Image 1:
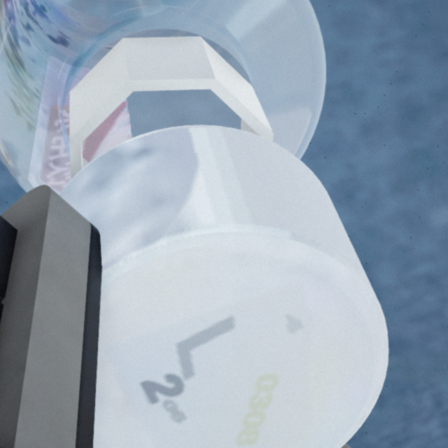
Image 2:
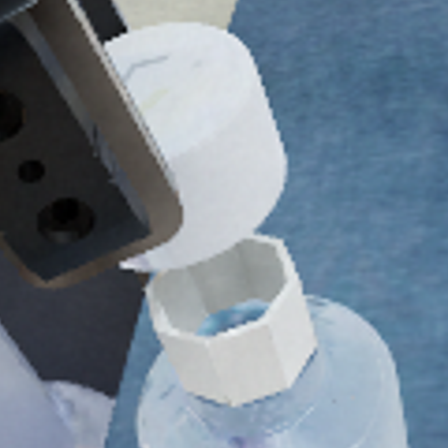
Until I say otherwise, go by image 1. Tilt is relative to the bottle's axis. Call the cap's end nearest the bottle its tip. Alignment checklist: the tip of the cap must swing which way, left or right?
right
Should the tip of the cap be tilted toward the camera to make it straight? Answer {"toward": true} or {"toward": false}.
{"toward": false}
